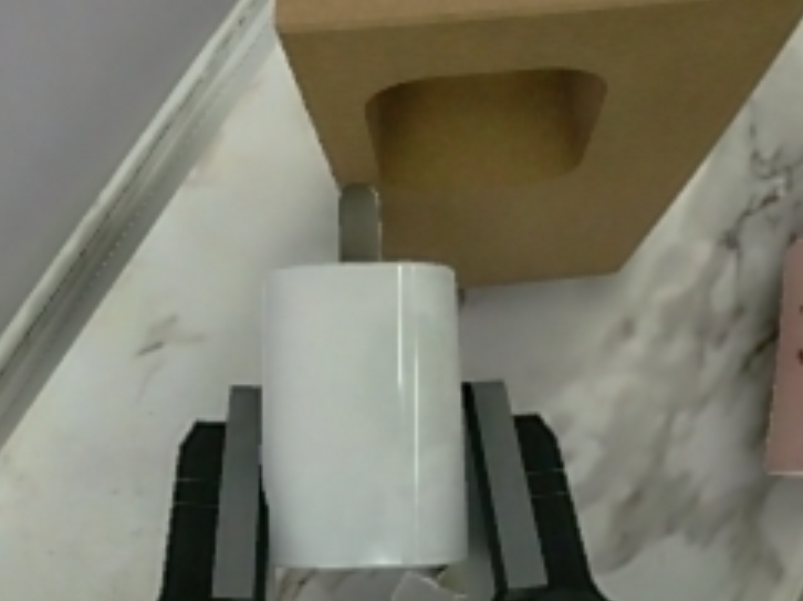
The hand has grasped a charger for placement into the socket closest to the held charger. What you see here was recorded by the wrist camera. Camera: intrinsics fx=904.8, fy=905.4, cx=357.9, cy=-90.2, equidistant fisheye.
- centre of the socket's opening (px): (483, 140)
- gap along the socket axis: 0.3 mm
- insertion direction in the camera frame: [-0.03, -0.82, 0.57]
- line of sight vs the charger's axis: 73°
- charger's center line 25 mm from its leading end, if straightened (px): (364, 347)
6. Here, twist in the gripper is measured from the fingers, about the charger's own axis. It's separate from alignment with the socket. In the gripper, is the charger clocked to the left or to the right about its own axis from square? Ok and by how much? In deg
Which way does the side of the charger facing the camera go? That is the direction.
5° left
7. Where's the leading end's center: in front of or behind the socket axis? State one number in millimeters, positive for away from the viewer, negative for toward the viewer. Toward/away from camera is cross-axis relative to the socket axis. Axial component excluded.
22.1
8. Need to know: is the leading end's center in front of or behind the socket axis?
behind
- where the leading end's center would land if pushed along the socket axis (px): (360, 194)
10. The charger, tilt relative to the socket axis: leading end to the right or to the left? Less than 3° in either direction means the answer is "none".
none
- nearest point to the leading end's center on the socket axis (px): (484, 142)
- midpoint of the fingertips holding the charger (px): (367, 451)
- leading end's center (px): (360, 196)
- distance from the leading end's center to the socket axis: 29.1 mm
